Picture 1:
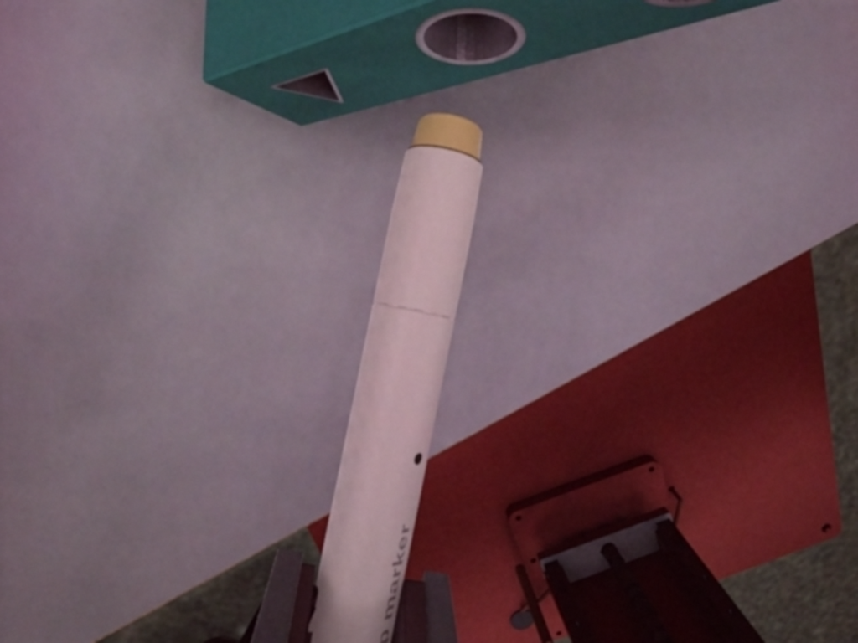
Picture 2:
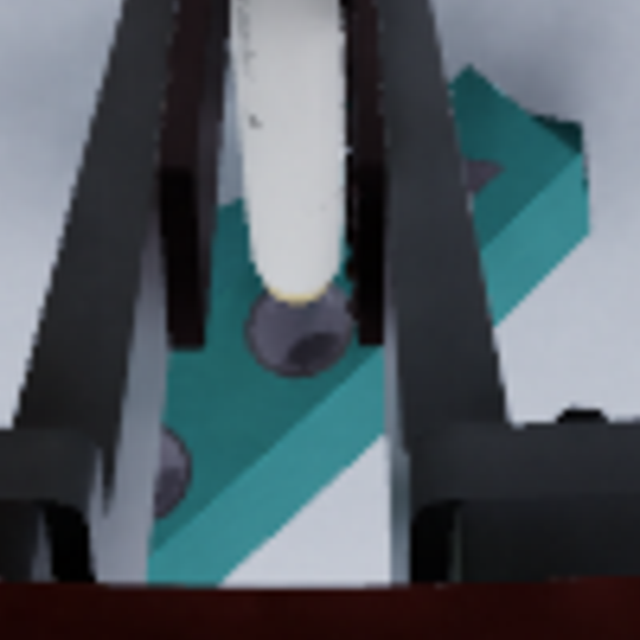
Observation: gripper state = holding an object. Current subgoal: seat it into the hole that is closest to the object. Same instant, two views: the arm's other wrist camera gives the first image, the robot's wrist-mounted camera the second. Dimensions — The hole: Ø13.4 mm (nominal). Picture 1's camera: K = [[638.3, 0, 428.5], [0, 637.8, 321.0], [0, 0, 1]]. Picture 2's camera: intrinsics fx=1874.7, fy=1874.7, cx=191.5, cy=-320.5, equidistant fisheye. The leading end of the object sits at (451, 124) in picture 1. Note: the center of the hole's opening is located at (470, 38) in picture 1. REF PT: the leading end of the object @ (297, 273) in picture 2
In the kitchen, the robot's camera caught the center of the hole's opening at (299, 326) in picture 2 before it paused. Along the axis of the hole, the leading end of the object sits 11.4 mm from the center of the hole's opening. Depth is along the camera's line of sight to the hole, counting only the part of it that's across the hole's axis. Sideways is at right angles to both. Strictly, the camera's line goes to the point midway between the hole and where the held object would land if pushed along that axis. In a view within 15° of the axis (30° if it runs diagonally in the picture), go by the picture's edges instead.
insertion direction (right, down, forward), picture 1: [0.02, -1.00, 0.07]

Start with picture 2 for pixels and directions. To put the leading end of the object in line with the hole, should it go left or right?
left

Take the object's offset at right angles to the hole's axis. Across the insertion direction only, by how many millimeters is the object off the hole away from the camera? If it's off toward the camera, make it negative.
+2.3 mm
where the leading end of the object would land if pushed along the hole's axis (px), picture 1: (452, 49)
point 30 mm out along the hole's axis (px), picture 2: (256, 245)

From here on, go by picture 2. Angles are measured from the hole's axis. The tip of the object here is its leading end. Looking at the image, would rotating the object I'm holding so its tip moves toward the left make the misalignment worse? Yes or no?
Yes
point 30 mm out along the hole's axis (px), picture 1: (466, 246)
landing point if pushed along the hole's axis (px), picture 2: (312, 303)
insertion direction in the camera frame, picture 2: [0.23, 0.64, 0.74]
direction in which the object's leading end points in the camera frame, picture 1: [0.19, -0.98, 0.02]
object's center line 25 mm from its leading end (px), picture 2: (294, 185)
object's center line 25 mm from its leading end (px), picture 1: (418, 291)

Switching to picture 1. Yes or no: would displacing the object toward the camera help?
Yes

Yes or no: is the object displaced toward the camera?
No
